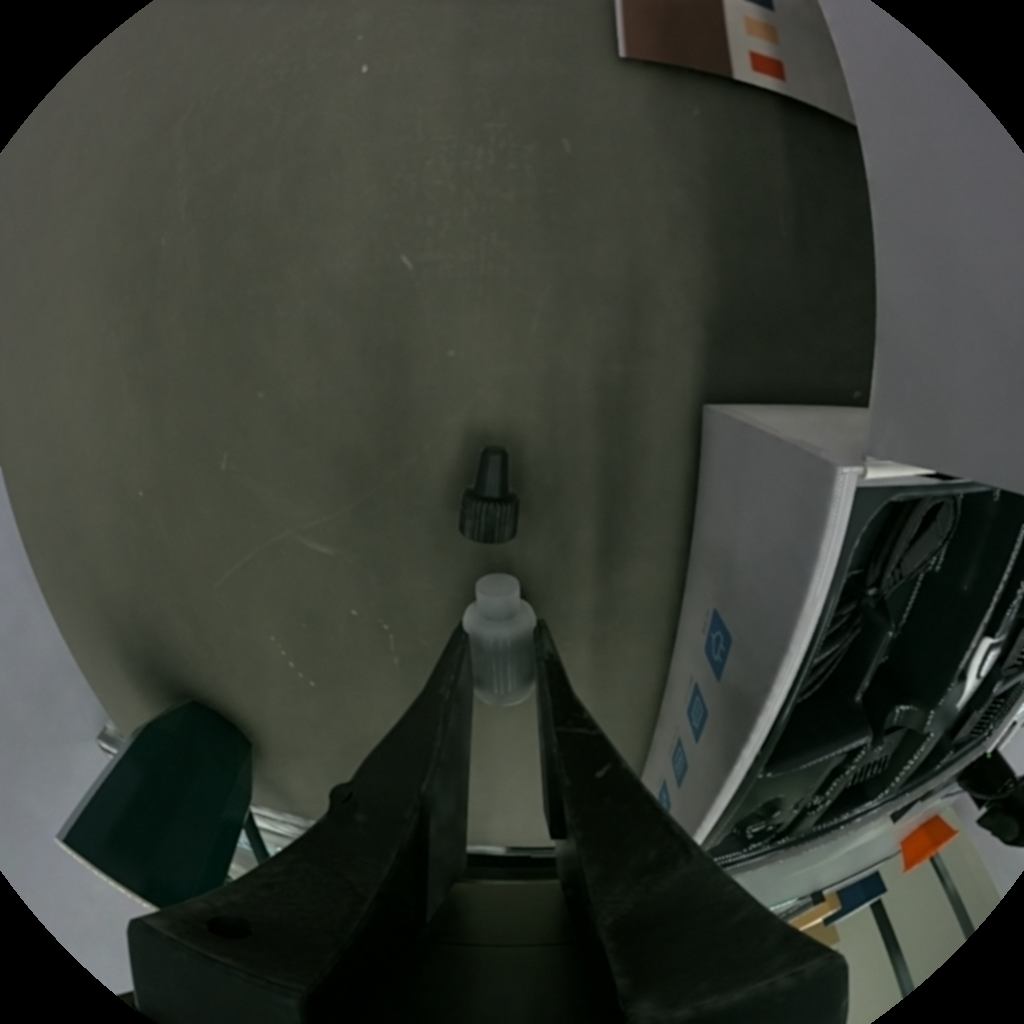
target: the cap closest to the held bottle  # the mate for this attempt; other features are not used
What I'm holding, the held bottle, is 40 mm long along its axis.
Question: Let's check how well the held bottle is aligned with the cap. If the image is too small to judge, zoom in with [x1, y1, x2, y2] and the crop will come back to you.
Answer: [430, 490, 660, 720]
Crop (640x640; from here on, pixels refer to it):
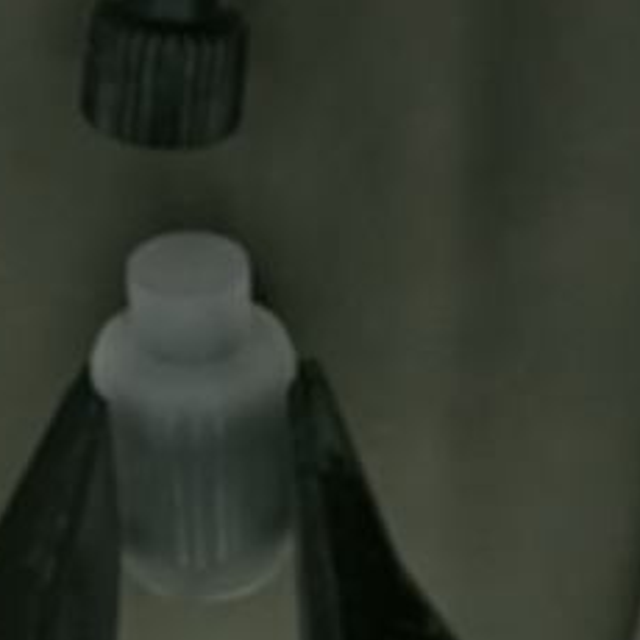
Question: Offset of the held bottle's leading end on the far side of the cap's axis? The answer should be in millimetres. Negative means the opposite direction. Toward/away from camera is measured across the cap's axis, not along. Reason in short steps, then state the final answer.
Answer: Leading end at (187, 264), cap at (160, 117)
Gap along the axis ≈ 12.5 mm
Pushed straight in, it lands at (200, 151)
Its miss has a component of 30.5 px toward the camera
Scale that way ≈ 4.76 px/mm
Offset = 30.5 / 4.76 = 6.4 mm
=> -6.4
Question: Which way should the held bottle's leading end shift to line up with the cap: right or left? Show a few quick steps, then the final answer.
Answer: Leading end at (187, 264), cap at (160, 117)
Gap along the axis ≈ 12.5 mm
Pushed straight in, it lands at (200, 151)
Its miss has a component of 43.4 px right
Scale that way ≈ 10.5 px/mm
Offset = 43.4 / 10.5 = 4.1 mm
=> Left
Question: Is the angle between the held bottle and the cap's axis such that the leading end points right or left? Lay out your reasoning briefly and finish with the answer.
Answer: Leading end at (187, 264)
30 mm back along its center line: (199, 484)
If it were straight, that would be at (162, 484)
The difference has a component of 36.6 px right
At about 8.96 px/mm, that's 36.6 / 8.96 = 4.1 mm
Its back end leans asin(4.1 / 30) = 8° that way, so its leading end points left
=> Left
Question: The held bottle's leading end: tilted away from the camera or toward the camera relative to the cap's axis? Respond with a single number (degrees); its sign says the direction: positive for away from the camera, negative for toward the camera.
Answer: 0
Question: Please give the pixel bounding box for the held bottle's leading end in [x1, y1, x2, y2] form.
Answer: [127, 232, 248, 299]
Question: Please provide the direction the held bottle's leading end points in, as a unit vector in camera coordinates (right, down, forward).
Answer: [-0.03, -0.91, -0.40]
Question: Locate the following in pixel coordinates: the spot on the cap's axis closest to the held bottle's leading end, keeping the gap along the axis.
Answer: (149, 226)
